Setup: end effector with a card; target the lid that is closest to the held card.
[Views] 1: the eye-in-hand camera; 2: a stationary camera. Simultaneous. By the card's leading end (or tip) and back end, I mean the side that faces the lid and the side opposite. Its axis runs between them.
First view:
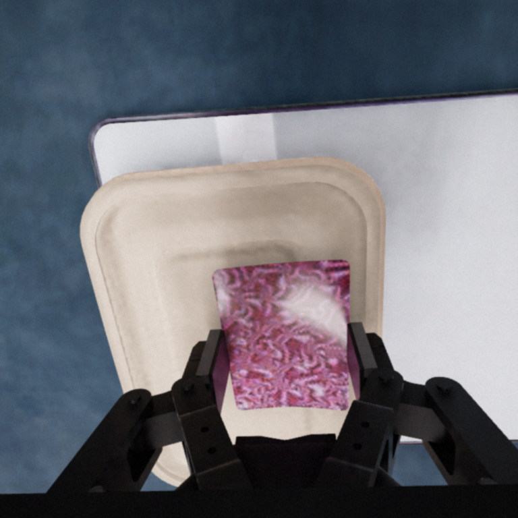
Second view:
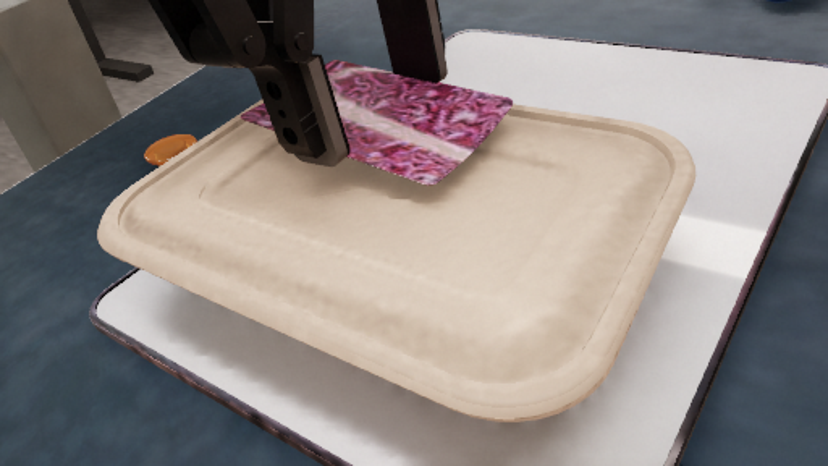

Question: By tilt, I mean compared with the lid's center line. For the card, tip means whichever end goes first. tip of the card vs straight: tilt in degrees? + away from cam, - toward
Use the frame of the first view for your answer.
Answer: -6°
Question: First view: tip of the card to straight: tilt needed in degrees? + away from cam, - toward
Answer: +6°
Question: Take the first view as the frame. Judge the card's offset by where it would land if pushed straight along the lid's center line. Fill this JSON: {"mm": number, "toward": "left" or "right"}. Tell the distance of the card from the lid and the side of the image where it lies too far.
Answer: {"mm": 22.4, "toward": "right"}
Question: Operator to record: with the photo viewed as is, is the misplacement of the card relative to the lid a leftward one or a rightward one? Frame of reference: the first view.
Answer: Rightward
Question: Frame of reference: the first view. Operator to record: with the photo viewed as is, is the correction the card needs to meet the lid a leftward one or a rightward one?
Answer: Leftward
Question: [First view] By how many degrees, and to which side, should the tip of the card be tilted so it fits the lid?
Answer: 2° to the right
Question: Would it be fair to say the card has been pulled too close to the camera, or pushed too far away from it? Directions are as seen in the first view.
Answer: pulled
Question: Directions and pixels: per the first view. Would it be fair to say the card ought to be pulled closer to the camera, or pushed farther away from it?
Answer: pushed
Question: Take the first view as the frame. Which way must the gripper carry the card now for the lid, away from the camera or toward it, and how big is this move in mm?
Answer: Away from the camera, 22.0 mm.
